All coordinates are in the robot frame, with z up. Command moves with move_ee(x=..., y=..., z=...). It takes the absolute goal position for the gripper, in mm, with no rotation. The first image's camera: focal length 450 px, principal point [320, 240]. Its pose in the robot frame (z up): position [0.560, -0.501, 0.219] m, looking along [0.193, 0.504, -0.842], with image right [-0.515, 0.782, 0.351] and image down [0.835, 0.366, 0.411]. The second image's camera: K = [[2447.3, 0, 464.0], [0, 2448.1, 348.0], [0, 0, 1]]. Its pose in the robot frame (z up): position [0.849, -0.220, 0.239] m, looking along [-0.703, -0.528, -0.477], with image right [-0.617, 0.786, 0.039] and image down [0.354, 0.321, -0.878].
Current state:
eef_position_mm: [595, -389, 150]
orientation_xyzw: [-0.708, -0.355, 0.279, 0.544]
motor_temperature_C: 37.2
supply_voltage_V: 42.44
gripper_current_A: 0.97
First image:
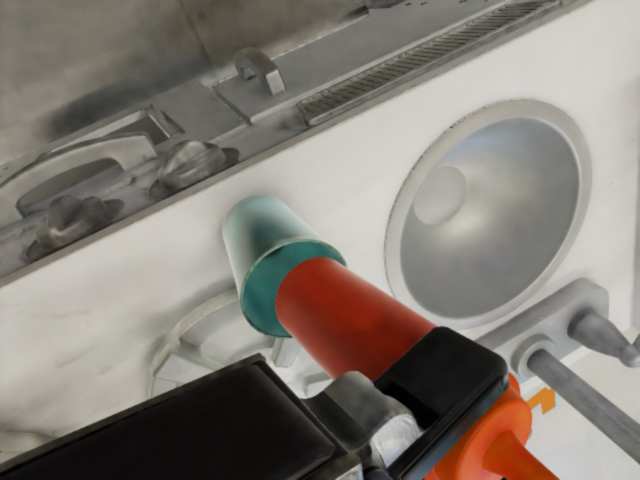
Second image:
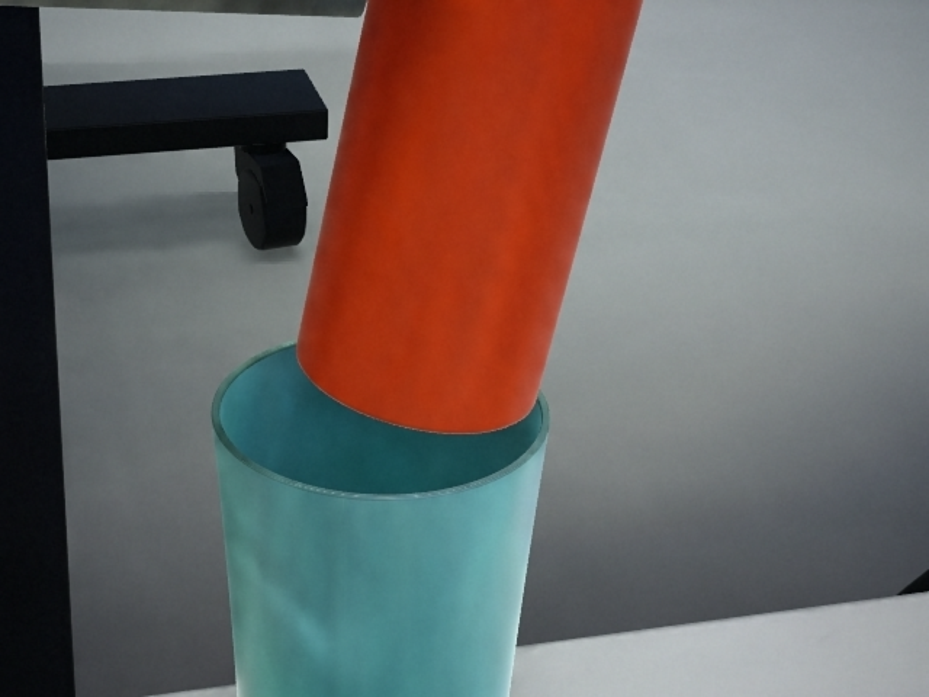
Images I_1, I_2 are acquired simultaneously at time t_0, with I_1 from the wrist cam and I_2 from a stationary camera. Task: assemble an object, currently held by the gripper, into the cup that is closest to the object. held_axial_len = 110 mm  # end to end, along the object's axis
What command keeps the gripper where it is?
move_ee(x=595, y=-389, z=150)
